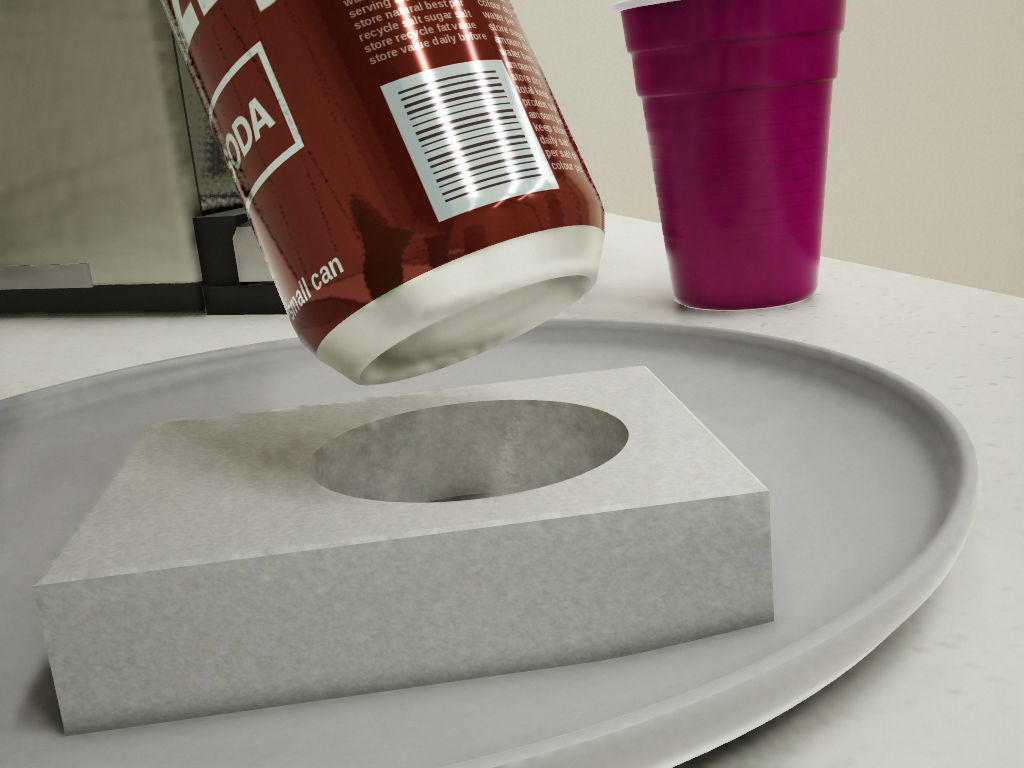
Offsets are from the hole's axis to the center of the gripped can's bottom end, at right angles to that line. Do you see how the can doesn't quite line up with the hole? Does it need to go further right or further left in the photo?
It needs to go further left.
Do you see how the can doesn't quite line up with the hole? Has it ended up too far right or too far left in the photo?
It's ended up too far right.
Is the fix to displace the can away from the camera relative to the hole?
Yes
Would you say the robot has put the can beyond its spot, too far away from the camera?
No
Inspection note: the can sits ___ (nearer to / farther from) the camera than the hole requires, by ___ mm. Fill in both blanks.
Nearer to, 7 mm
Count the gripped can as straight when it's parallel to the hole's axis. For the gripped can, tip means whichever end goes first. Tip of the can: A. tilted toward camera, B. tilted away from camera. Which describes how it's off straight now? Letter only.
A
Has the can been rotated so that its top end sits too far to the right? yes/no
no
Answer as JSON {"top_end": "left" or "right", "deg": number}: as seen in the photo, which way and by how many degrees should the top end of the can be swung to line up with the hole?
{"top_end": "right", "deg": 17}
